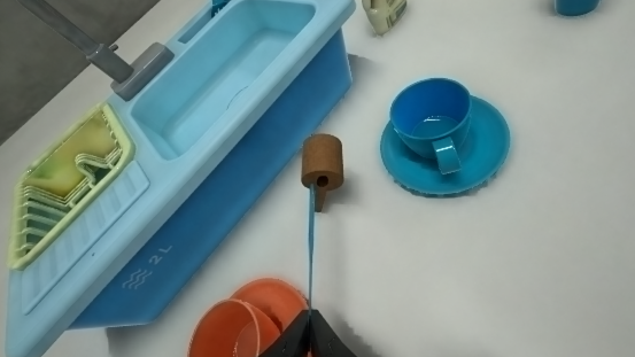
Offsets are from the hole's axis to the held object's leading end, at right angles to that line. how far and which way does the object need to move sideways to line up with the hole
8 mm right

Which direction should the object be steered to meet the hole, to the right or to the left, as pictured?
It should be steered to the right.
